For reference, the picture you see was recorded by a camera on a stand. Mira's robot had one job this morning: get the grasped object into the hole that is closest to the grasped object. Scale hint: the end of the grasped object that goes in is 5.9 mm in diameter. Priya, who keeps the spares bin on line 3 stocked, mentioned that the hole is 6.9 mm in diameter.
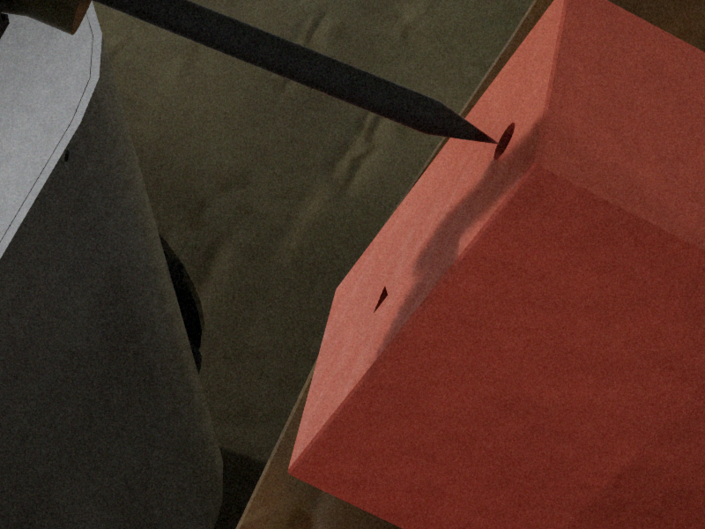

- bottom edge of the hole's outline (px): (494, 160)
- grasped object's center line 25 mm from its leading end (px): (358, 88)
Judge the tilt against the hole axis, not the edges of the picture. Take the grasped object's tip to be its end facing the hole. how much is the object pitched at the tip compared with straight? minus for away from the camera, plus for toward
+8°
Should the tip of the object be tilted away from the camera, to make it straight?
Yes
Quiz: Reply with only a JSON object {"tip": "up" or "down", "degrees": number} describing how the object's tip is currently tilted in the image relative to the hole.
{"tip": "up", "degrees": 6}
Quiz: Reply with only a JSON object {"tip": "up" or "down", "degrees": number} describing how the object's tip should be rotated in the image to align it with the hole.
{"tip": "down", "degrees": 6}
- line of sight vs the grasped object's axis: 85°
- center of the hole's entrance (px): (504, 141)
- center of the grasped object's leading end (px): (500, 144)
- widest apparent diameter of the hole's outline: 42 px
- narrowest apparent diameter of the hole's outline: 10 px
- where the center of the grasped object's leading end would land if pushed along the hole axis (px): (502, 145)
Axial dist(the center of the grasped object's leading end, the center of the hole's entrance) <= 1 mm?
yes
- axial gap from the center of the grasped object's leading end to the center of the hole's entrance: 0 mm
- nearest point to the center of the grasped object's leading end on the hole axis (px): (502, 140)
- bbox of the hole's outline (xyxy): [493, 122, 515, 160]
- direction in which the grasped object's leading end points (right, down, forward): [0.93, 0.37, 0.03]
